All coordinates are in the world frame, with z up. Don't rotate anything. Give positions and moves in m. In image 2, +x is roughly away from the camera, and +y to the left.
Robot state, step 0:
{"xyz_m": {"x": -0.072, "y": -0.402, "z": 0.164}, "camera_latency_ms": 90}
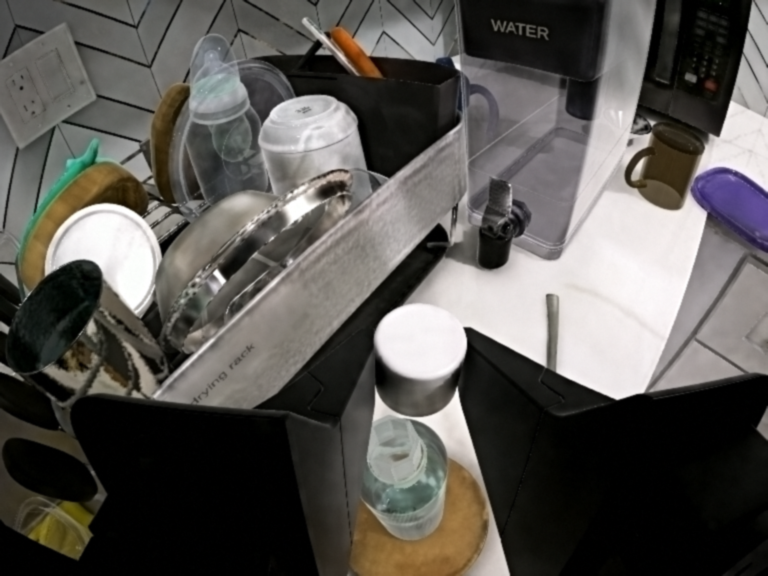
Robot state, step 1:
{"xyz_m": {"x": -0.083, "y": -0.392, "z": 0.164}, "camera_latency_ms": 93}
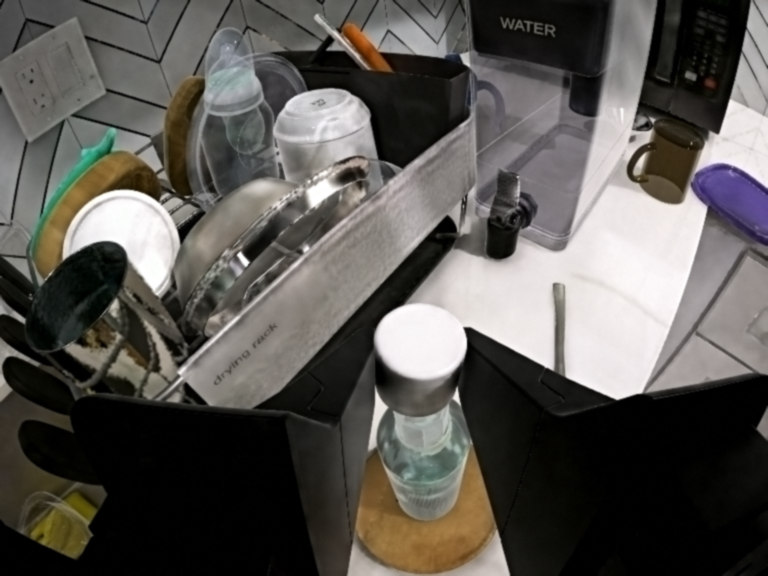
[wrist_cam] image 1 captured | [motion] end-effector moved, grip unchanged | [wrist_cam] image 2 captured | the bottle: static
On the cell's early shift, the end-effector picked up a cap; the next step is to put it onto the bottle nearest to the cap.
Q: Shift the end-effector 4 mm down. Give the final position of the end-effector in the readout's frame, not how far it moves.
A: {"x": -0.083, "y": -0.392, "z": 0.160}
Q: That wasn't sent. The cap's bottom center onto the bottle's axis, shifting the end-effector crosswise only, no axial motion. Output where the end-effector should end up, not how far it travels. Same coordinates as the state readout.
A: {"x": -0.083, "y": -0.393, "z": 0.164}
